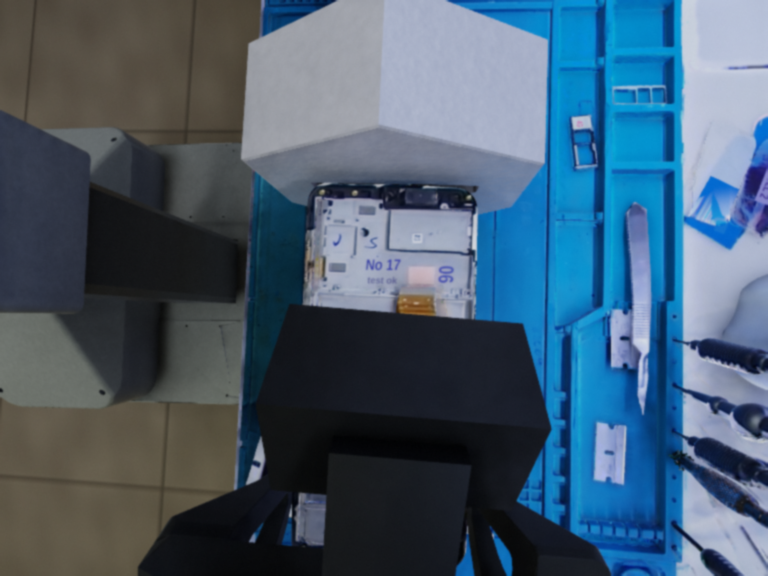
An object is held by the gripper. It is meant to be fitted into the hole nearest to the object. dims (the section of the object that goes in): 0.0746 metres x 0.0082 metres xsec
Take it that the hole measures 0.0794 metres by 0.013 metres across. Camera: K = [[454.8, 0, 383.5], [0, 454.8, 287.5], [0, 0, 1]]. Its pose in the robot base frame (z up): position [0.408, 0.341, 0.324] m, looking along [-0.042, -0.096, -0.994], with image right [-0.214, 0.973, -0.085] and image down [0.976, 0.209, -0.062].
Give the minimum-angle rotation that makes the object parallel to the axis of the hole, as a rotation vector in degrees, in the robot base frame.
[0, 0, 0]
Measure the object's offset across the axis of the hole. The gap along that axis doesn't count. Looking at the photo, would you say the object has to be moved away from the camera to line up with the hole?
Yes
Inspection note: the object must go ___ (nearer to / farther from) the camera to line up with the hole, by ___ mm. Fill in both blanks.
Farther from, 17 mm
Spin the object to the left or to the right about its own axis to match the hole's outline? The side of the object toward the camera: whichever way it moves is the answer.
Left
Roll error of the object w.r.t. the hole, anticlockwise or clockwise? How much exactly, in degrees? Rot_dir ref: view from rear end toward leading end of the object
4.6° clockwise
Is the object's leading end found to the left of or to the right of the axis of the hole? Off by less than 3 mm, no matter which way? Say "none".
none
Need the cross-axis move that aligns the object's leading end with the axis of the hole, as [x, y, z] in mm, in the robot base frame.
[0.1, -0.7, -16.9]
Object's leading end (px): (393, 185)
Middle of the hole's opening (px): (394, 187)
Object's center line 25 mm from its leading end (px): (390, 241)
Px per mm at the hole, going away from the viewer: 0.6
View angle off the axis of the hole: 74.2°
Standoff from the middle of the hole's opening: 0.4 cm
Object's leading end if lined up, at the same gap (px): (393, 195)
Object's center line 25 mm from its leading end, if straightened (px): (390, 241)
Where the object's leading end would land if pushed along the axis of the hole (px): (393, 176)
